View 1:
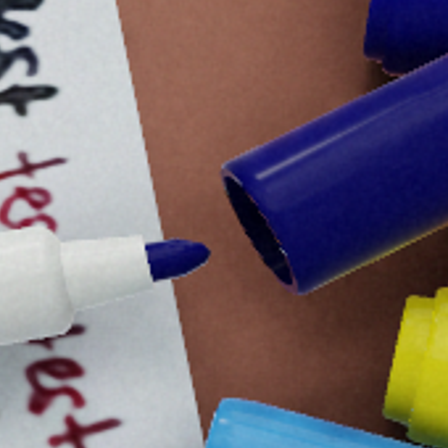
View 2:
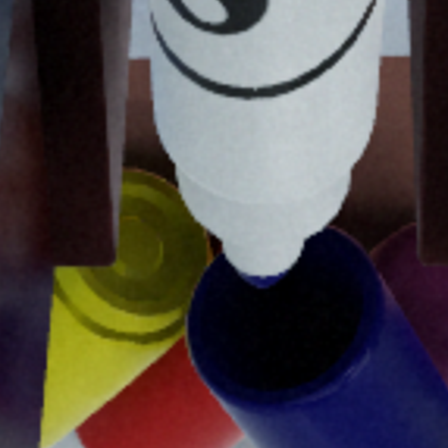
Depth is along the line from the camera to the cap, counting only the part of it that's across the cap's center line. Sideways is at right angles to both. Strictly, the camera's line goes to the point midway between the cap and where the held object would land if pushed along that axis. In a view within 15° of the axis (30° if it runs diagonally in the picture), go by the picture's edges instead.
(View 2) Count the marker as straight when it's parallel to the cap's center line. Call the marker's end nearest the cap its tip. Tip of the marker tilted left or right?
Left

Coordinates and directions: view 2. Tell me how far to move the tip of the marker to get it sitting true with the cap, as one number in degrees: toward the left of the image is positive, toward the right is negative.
-15°

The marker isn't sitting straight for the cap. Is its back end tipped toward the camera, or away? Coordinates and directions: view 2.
Toward
